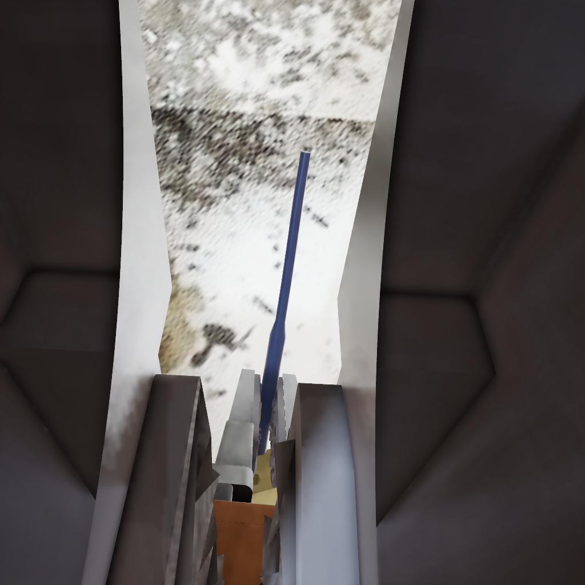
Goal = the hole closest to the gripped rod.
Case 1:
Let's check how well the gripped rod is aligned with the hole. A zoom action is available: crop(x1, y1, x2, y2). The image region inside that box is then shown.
crop(180, 400, 300, 520)
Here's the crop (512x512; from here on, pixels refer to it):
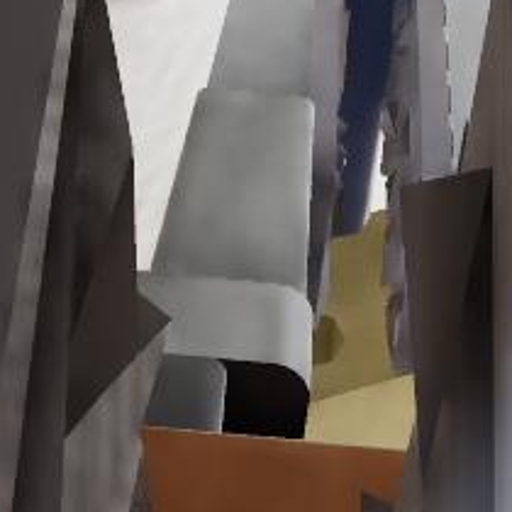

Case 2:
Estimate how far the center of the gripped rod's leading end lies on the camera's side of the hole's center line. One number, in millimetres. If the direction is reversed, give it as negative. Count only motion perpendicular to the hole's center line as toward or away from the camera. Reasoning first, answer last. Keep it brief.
Leading end at [337, 214], hole at [304, 338]
Gap along the axis ≈ 9.4 mm
Pushed straight in, it lands at [333, 302]
Its miss has a component of 36.8 px away from the camera
Scale that way ≈ 9.14 px/mm
Offset = 36.8 / 9.14 = 4.0 mm
Answer: -4.0

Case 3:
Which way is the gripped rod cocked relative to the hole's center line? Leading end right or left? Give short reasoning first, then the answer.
Leading end at [337, 214]
20 mm back along its center line: [369, 14]
If it were straight, that would be at [346, 13]
The difference has a component of 22.8 px right
At about 13.06 px/mm, that's 22.8 / 13.06 = 1.7 mm
Its tail end leans asin(1.7 / 20) = 5° that way, so its leading end points left
Answer: Left

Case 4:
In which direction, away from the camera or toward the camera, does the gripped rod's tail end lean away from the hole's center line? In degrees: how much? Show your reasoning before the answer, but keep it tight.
Leading end at [337, 214]
20 mm back along its center line: [369, 14]
If it were straight, that would be at [346, 13]
The difference has a component of 0.9 px away from the camera
At about 8.13 px/mm, that's 0.9 / 8.13 = 0.1 mm
Its tail end leans asin(0.1 / 20) = 0° that way
Answer: 0 degrees

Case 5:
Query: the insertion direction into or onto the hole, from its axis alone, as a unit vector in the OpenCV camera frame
[-0.06, 0.90, 0.44]

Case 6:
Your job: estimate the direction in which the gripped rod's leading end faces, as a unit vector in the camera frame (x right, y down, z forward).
[-0.15, 0.89, 0.42]

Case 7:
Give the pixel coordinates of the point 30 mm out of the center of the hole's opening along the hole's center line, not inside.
[315, 39]

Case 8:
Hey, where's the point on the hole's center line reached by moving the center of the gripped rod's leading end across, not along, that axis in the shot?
[307, 249]
